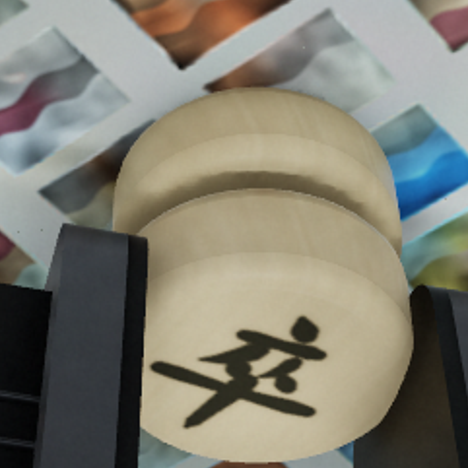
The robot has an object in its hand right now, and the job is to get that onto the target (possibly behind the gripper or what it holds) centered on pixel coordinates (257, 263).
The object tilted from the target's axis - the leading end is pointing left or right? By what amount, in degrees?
right, 2°
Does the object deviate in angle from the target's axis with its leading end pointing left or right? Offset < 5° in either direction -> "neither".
neither
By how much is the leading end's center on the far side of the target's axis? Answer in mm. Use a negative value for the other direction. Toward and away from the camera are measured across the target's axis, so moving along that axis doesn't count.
+0.5
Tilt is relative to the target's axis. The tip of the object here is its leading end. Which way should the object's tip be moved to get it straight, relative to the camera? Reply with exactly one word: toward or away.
away
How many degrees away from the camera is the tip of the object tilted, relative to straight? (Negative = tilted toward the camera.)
-5°
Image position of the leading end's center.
(257, 284)
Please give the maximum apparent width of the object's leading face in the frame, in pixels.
295 px
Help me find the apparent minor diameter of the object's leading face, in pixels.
198 px
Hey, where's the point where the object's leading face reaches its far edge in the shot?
(263, 378)
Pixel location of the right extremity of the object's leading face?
(405, 279)
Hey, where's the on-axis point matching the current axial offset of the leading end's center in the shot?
(258, 279)
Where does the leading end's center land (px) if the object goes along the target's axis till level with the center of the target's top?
(256, 268)
